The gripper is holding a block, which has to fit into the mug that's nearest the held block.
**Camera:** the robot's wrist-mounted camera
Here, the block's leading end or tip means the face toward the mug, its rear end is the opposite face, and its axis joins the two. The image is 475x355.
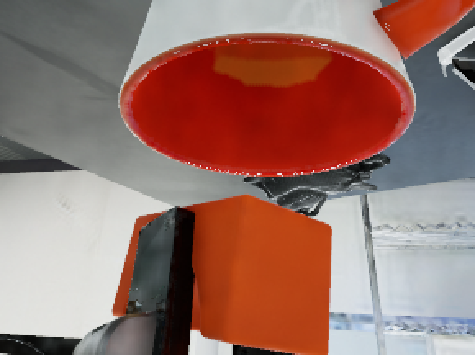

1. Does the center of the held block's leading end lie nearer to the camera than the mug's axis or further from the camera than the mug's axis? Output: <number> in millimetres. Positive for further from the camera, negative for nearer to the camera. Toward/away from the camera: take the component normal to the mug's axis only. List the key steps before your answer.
Leading end at (222, 219), mug at (263, 126)
Gap along the axis ≈ 26.8 mm
Pushed straight in, it lands at (227, 137)
Its miss has a component of 12.4 px further from the camera
Scale that way ≈ 1.38 px/mm
Offset = 12.4 / 1.38 = 9.0 mm
=> 9.0

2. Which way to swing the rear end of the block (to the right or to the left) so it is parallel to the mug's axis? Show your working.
Leading end at (222, 219)
20 mm back along its center line: (210, 293)
If it were straight, that would be at (218, 294)
The difference has a component of 8.1 px to the left
At about 3.65 px/mm, that's 8.1 / 3.65 = 2.2 mm
Its rear end leans asin(2.2 / 20) = 6° that way, so its leading end points to the right
=> right

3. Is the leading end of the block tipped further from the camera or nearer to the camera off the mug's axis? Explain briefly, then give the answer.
If it were straight, the block would be seen about 75° from end-on
It's seen about 78° from end-on
Its rear end leans 78 - 75 = 3° further from the camera, so its leading end points nearer to the camera
=> nearer

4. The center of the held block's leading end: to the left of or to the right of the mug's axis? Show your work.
Leading end at (222, 219), mug at (263, 126)
Gap along the axis ≈ 26.8 mm
Pushed straight in, it lands at (227, 137)
Its miss has a component of 35.6 px to the left
Scale that way ≈ 3.08 px/mm
Offset = 35.6 / 3.08 = 11.6 mm
=> left

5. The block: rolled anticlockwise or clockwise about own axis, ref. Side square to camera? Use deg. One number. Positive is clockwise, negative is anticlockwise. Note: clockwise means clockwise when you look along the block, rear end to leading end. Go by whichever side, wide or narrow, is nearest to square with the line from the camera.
33
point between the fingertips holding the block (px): (216, 233)
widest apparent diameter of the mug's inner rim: 274 px
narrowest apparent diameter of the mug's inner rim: 130 px
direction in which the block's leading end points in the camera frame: [0.16, -0.85, 0.51]
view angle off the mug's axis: 63 degrees
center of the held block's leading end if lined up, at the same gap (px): (262, 212)
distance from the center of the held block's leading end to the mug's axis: 14.7 mm
